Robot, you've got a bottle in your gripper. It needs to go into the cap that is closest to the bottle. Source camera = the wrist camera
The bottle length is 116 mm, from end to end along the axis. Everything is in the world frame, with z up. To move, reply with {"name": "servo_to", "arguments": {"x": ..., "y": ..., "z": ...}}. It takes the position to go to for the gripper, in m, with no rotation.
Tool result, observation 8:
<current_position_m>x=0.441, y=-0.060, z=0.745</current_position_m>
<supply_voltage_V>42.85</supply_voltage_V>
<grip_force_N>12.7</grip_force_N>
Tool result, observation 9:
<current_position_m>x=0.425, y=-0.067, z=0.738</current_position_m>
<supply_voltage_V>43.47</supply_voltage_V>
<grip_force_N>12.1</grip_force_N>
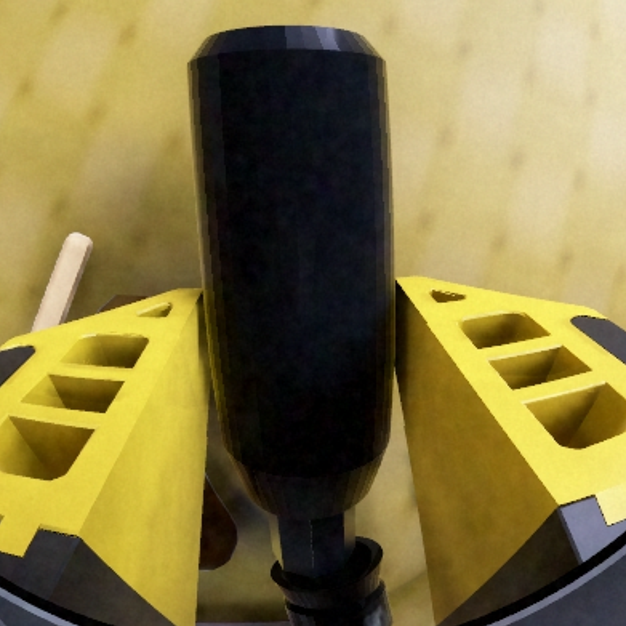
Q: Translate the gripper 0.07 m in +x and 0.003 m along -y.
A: {"name": "servo_to", "arguments": {"x": 0.495, "y": -0.070, "z": 0.738}}

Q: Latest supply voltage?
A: 43.47 V

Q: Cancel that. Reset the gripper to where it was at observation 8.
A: {"name": "servo_to", "arguments": {"x": 0.441, "y": -0.060, "z": 0.745}}
